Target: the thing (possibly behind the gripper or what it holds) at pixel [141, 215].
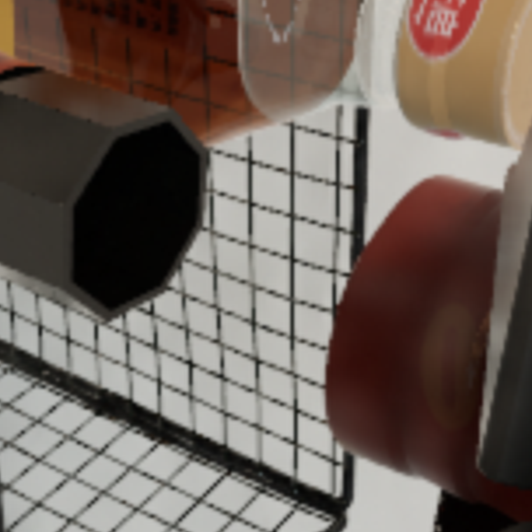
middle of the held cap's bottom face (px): [395, 309]
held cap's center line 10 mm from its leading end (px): [476, 339]
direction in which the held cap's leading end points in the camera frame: [-0.86, -0.24, 0.44]
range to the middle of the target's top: 14.3 cm
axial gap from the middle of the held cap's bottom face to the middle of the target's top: 34.7 mm
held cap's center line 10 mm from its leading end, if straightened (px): [476, 339]
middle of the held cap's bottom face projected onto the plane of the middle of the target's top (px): [151, 220]
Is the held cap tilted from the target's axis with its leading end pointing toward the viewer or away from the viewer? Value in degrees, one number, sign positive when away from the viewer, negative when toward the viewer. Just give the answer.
1.0
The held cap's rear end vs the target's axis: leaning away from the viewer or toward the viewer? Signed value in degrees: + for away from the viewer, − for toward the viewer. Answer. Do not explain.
-1.0
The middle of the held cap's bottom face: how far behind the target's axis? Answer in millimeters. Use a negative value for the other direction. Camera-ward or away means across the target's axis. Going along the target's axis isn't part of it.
2.4
